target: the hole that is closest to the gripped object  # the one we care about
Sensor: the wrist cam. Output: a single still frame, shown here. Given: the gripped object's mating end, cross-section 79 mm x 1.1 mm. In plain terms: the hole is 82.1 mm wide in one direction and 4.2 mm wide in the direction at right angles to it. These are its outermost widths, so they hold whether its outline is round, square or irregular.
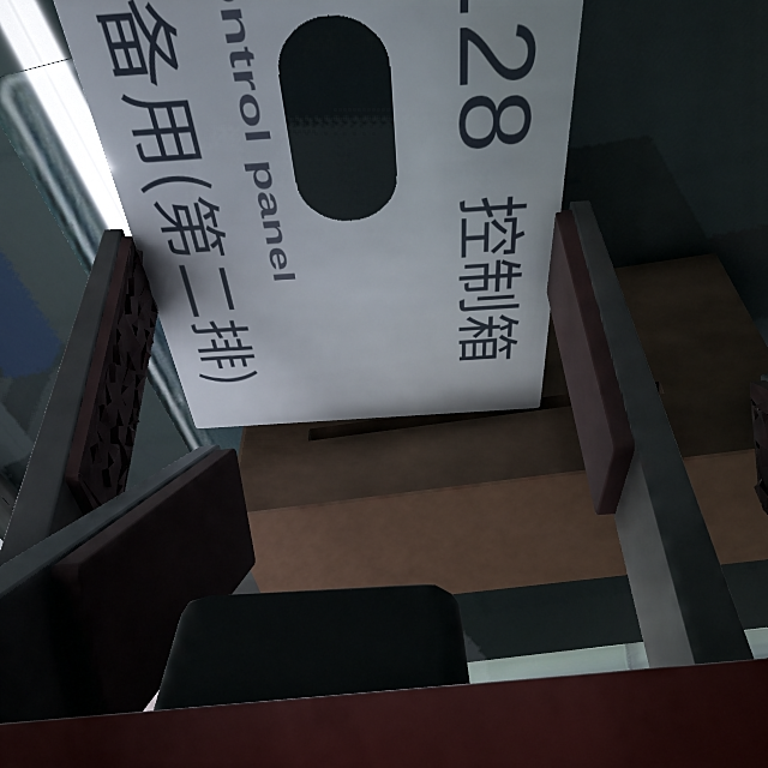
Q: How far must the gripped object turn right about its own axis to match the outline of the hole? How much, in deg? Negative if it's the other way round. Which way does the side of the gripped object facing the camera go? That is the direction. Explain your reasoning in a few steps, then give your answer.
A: Across its leading end, its midline runs from (196, 427) to (539, 407)
Matched to the hole, that would run from (196, 425) to (539, 409)
So it's rolled about 1° right
Answer: -1
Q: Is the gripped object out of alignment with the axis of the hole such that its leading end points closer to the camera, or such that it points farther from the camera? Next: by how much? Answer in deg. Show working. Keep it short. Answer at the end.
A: If it were straight, the gripped object would be seen about 49° from end-on
It's seen about 41° from end-on
Its tail end leans 49 - 41 = 8° closer to the camera, so its leading end points farther from the camera
Answer: farther, 8°
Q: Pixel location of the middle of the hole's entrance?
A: (481, 411)
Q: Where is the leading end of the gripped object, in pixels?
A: (367, 417)
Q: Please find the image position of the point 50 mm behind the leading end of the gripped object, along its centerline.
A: (347, 242)
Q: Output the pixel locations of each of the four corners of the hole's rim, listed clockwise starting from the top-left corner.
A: (309, 428), (659, 381), (664, 393), (307, 441)
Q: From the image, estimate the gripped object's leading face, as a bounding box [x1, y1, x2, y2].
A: [196, 406, 539, 428]
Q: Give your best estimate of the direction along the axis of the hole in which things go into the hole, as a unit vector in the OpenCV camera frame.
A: [0.18, 0.75, 0.64]
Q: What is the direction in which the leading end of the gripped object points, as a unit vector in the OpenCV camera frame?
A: [0.06, 0.69, 0.72]
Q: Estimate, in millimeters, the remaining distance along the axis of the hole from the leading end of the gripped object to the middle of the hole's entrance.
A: 4.9 mm
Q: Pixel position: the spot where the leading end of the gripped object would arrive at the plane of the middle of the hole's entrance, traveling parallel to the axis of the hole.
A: (371, 432)
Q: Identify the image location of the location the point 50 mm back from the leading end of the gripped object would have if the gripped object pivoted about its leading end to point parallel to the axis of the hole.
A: (317, 229)
